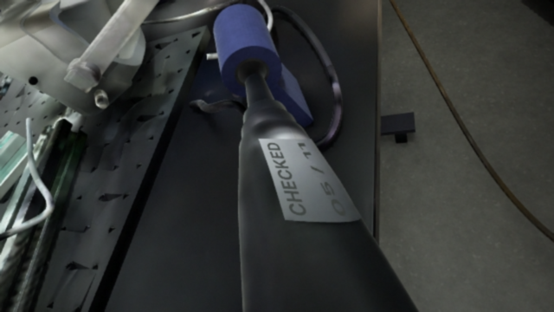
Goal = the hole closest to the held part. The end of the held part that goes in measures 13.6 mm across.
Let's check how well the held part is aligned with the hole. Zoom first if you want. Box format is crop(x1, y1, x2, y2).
crop(180, 10, 320, 150)
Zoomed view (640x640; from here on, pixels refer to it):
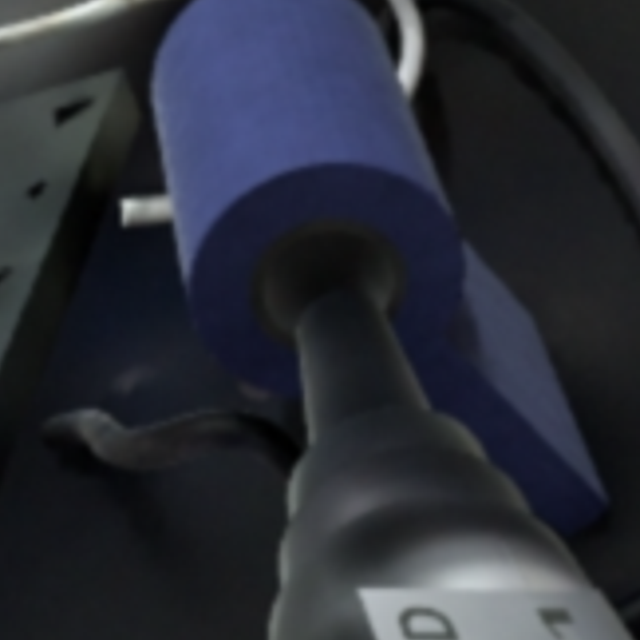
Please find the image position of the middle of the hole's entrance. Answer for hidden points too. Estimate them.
[329, 289]
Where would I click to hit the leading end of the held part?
[341, 329]
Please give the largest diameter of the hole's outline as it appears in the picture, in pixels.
131 px
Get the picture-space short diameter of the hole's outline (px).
110 px
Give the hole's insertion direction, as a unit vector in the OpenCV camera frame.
[-0.21, -0.74, 0.63]
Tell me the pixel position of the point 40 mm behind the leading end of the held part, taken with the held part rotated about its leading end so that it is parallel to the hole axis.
[413, 586]
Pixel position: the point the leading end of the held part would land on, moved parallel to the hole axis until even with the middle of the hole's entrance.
[321, 255]
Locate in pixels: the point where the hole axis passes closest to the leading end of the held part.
[349, 363]
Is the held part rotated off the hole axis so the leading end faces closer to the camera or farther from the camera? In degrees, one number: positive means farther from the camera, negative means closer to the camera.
+4
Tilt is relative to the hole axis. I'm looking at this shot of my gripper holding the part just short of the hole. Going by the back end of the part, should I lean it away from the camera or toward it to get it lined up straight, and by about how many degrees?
Away from the camera, 4°
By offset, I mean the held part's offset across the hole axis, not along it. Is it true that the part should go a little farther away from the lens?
Yes
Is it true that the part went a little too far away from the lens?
No
